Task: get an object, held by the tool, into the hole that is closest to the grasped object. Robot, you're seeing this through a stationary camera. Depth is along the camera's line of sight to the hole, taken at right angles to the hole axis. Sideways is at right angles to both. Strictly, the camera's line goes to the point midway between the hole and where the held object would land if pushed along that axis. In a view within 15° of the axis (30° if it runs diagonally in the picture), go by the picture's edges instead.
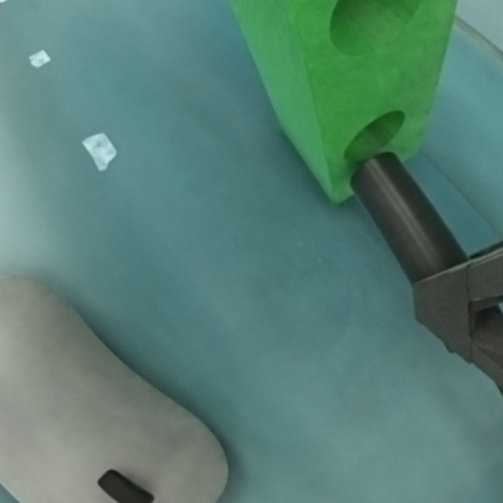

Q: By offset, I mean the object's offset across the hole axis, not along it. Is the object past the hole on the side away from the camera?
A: Yes
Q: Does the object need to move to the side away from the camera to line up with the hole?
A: No
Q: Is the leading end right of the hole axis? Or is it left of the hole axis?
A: Left
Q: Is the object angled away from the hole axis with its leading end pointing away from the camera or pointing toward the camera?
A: Away
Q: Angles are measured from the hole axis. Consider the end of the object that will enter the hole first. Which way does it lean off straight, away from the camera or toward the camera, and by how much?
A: Away from the camera, 8°
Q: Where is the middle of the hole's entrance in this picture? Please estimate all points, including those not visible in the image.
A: (375, 137)
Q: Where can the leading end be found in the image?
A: (372, 170)
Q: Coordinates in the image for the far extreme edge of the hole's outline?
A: (382, 148)
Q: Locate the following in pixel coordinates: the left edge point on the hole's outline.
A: (345, 161)
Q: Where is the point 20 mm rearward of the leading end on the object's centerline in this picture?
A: (401, 211)
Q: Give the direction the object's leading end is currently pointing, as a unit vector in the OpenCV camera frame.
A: [-0.36, -0.75, 0.55]
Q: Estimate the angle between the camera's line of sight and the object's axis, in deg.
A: 65°
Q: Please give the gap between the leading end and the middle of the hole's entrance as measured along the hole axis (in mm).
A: 6.1 mm
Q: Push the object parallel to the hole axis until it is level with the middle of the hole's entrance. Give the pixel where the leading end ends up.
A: (363, 158)
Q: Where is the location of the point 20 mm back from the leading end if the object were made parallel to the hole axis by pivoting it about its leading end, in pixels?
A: (402, 213)
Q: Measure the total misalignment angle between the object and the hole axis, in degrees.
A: 8°
